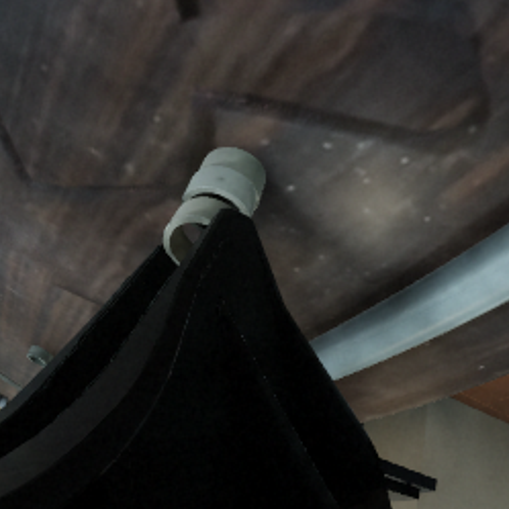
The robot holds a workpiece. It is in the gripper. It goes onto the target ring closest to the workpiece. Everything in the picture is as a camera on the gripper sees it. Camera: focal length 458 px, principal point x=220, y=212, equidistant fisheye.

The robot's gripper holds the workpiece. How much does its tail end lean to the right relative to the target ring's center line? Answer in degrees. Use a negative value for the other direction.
-4
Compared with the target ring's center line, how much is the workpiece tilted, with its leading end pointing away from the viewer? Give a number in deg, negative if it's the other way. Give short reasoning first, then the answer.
If it were straight, the workpiece would be seen about 51° from end-on
It's seen about 38° from end-on
Its tail end leans 51 - 38 = 13° toward the viewer, so its leading end points away from the viewer
Final answer: 13
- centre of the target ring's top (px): x=214, y=214
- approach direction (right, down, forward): [0.28, -0.70, 0.66]
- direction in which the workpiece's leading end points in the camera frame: [0.27, -0.52, 0.81]
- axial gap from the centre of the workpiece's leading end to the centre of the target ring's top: 3.8 mm
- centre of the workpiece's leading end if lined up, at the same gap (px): x=210, y=223
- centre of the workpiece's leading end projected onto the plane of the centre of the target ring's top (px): x=213, y=218
